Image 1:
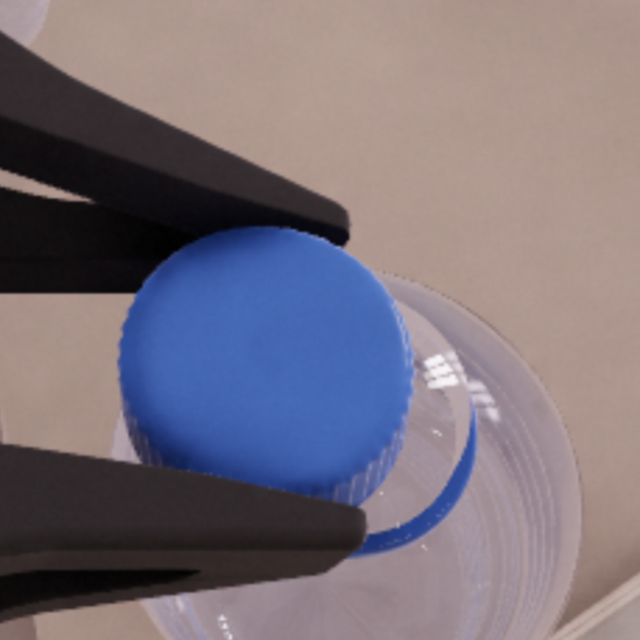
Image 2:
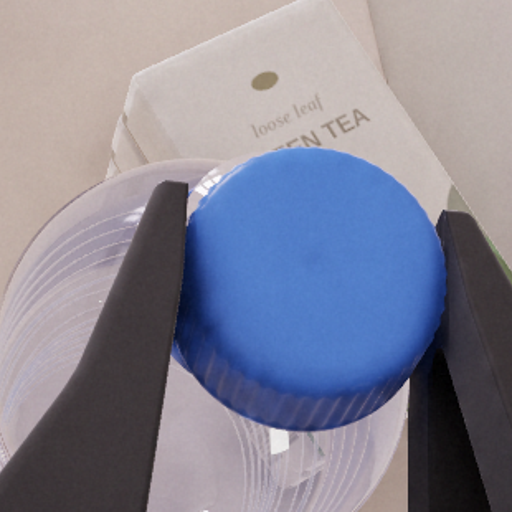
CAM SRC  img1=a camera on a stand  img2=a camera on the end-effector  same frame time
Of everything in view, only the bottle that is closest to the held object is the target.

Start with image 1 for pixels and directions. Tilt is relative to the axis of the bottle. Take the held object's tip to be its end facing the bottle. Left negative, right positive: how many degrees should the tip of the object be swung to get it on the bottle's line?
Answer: 3°

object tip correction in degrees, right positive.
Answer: 3

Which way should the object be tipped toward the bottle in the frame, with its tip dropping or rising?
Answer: rising

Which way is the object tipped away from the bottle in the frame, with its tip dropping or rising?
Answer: dropping

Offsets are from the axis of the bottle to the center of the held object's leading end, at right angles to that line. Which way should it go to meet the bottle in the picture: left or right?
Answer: Right
